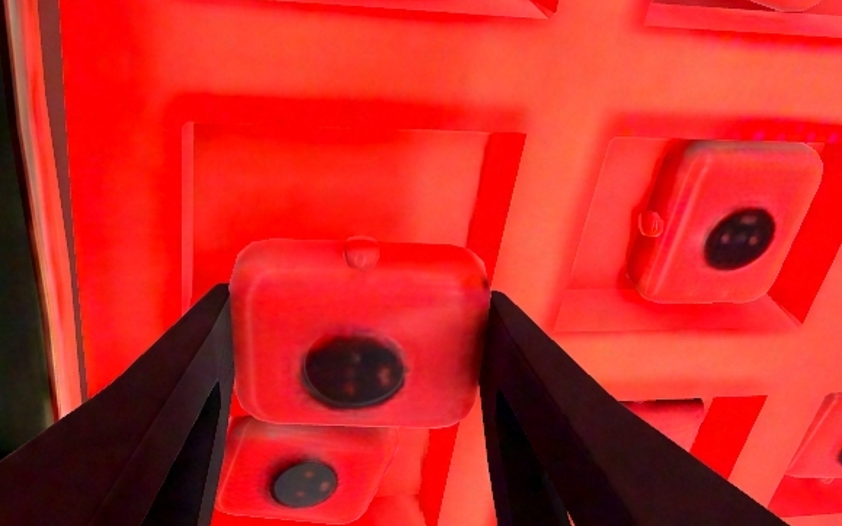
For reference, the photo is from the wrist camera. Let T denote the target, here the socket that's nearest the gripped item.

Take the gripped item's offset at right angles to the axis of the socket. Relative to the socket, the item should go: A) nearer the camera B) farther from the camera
A
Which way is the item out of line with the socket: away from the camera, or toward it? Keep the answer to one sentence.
It is out of line away from the camera.
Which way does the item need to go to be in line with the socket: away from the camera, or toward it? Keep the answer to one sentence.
It needs to go toward the camera.
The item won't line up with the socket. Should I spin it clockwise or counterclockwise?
Spin it 5° clockwise.
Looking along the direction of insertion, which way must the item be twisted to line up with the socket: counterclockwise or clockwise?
clockwise
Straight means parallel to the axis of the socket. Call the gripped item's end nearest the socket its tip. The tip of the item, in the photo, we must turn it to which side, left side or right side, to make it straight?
left
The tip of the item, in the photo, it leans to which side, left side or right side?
right
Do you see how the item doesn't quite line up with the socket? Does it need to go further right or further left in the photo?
It needs to go further right.
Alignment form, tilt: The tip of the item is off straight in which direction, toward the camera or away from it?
The tip is off straight by 2° away from the camera.
